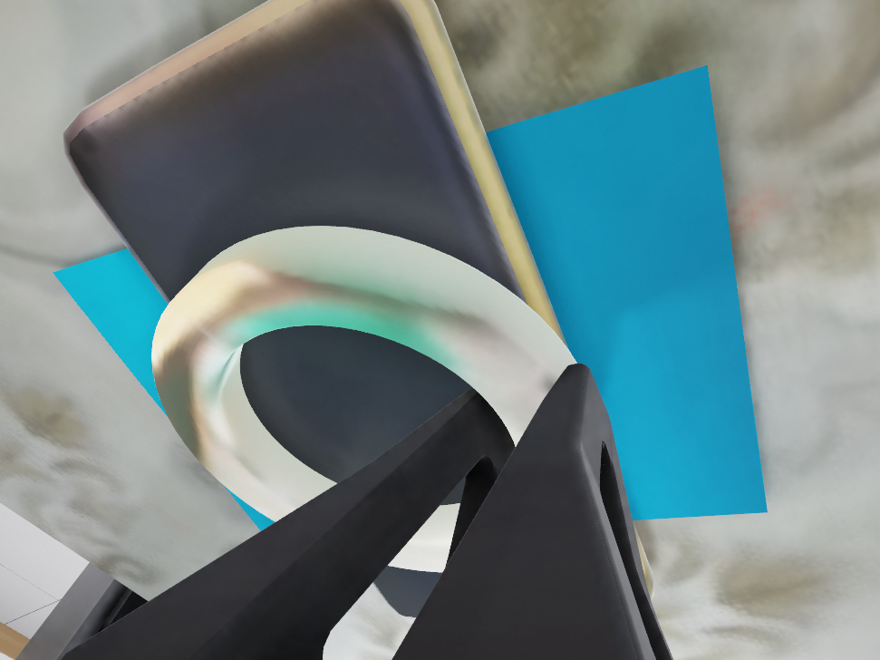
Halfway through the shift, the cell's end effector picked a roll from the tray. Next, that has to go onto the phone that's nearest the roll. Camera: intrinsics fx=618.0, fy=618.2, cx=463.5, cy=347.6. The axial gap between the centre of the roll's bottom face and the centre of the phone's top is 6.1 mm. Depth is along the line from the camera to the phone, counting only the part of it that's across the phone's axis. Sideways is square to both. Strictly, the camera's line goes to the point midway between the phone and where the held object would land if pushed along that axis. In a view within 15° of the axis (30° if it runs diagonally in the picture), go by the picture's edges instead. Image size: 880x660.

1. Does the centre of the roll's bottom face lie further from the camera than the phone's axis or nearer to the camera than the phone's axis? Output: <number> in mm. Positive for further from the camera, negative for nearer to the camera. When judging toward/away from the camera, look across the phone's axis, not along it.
-5.3
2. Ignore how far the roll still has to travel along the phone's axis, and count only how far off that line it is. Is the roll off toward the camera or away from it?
toward
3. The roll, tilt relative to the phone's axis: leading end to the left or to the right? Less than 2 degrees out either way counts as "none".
none
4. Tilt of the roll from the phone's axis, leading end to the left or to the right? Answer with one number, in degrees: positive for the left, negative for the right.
-1
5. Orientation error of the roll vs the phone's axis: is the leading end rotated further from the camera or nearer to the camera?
nearer
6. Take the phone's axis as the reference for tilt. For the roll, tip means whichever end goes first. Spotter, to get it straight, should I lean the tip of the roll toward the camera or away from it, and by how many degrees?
Away from the camera, 4°
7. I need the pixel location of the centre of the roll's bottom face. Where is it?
(379, 415)
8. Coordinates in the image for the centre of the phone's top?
(397, 418)
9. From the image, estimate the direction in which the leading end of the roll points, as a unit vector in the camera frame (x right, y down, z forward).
[0.23, -0.65, 0.72]
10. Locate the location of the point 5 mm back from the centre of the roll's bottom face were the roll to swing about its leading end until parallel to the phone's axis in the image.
(372, 431)
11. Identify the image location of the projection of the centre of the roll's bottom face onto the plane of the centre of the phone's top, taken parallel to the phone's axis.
(387, 396)
